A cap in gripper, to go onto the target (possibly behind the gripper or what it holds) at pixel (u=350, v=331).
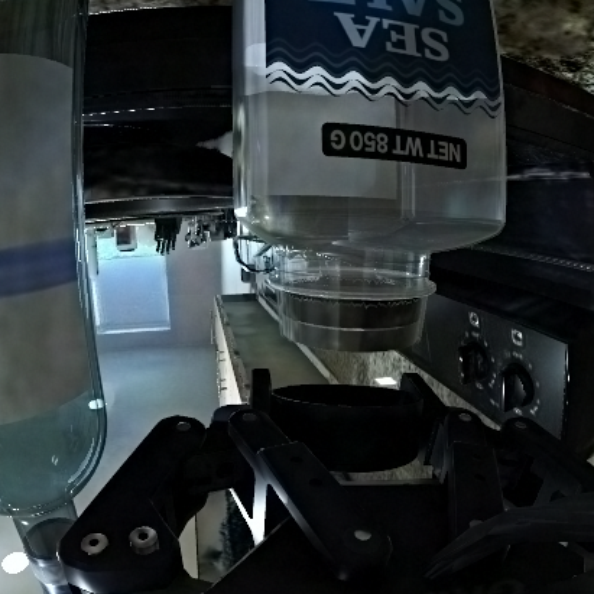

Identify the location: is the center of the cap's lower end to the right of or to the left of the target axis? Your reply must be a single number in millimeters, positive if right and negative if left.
-0.3
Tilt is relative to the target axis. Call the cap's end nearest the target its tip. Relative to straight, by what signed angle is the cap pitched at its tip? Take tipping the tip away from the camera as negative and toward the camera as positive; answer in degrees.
-15°
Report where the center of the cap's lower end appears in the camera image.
(346, 393)
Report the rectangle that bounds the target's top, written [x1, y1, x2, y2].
[279, 315, 420, 353]
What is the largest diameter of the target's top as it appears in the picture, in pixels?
141 px
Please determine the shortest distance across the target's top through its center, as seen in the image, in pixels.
38 px
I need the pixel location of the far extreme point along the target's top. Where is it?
(351, 315)
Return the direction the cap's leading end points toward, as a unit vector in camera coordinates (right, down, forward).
[0.03, -1.00, -0.06]
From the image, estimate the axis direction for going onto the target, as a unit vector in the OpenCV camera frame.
[-0.01, -0.95, -0.32]
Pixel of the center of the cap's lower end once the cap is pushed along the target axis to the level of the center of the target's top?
(349, 333)
